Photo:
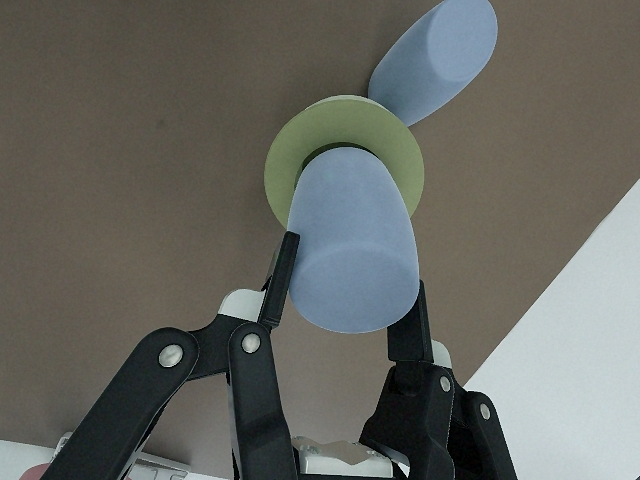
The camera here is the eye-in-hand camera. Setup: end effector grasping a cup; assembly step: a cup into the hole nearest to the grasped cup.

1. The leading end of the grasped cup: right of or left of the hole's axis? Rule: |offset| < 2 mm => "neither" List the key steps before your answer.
Leading end at [343, 198], hole at [340, 192]
Gap along the axis ≈ 7.0 mm
Pushed straight in, it lands at [343, 194]
Its miss has a component of 3.5 px right
Scale that way ≈ 1.19 px/mm
Offset = 3.5 / 1.19 = 2.9 mm
Answer: right
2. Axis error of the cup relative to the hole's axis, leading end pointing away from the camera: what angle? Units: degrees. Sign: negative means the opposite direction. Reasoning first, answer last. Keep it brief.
Leading end at [343, 198]
50 mm back along its center line: [346, 228]
If it were straight, that would be at [341, 232]
The difference has a component of 4.0 px closer to the camera
At about 1.33 px/mm, that's 4.0 / 1.33 = 3.0 mm
Its rear end leans asin(3.0 / 50) = 3° that way, so its leading end points farther from the camera
Answer: 3
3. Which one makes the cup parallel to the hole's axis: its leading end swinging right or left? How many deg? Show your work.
Leading end at [343, 198]
50 mm back along its center line: [346, 228]
If it were straight, that would be at [341, 232]
The difference has a component of 4.1 px right
At about 1.61 px/mm, that's 4.1 / 1.61 = 2.5 mm
Its rear end leans asin(2.5 / 50) = 3° that way, so its leading end points left
Answer: right, 3°
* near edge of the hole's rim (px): [343, 141]
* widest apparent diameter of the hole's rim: 95 px
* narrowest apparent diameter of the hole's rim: 89 px
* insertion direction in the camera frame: [0.11, -0.59, 0.80]
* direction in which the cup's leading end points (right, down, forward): [0.06, -0.55, 0.84]
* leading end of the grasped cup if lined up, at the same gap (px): [340, 196]
